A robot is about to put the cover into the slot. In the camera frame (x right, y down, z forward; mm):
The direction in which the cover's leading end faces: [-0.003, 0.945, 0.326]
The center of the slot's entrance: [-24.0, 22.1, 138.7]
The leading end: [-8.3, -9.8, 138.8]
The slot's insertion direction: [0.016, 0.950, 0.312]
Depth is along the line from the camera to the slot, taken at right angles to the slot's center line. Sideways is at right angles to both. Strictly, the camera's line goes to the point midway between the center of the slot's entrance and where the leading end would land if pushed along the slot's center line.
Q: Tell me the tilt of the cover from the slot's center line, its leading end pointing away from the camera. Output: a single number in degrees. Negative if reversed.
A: +1
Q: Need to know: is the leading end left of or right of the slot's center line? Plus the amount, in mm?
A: Right, 17.3 mm
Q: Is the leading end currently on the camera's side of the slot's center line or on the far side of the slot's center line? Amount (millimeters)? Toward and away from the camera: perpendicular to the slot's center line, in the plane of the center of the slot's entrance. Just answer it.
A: Far side, 7.8 mm
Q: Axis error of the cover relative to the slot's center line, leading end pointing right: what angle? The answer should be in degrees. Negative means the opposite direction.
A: -1
